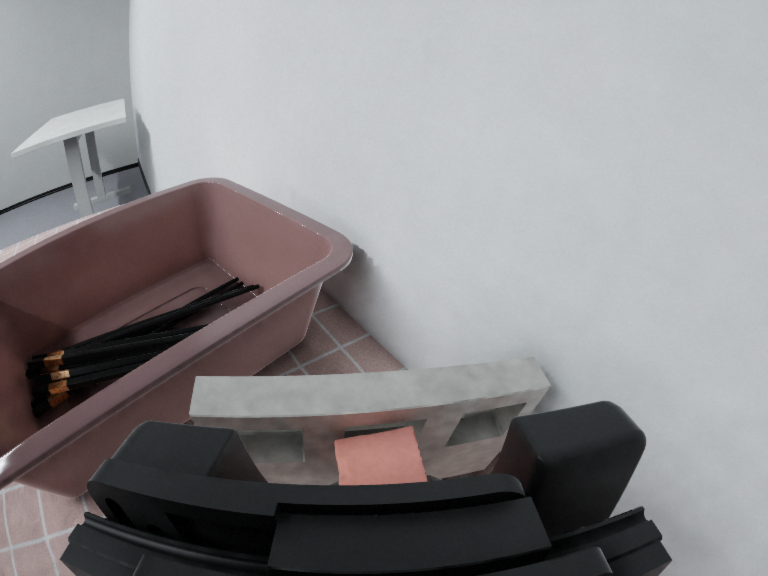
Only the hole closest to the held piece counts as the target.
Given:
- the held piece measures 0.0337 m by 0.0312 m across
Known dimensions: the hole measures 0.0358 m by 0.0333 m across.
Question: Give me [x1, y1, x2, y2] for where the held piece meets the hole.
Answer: [290, 360, 470, 540]
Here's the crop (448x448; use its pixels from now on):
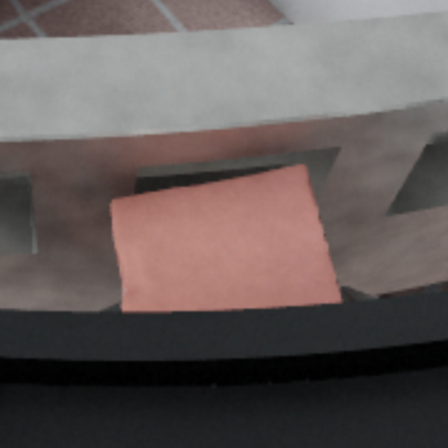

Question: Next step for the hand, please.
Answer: Swing the held piece's rear end 3° to the far side, pivoting on its leading end. Twist it 13° clockwise, as seen from its rear end. Move the held piece 3.0 mm right. Then slide it straight in.
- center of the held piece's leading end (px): (216, 220)
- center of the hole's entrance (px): (229, 202)
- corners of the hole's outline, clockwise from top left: (137, 166), (341, 146), (303, 229), (128, 248)
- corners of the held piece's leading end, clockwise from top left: (108, 196), (305, 160), (308, 238), (139, 269)
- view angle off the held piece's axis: 62°
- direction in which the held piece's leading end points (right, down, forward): [-0.17, -0.58, 0.80]
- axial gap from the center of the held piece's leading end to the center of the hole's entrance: 3.3 mm
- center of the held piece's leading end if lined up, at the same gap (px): (232, 217)
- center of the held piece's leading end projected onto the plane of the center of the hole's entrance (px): (213, 205)
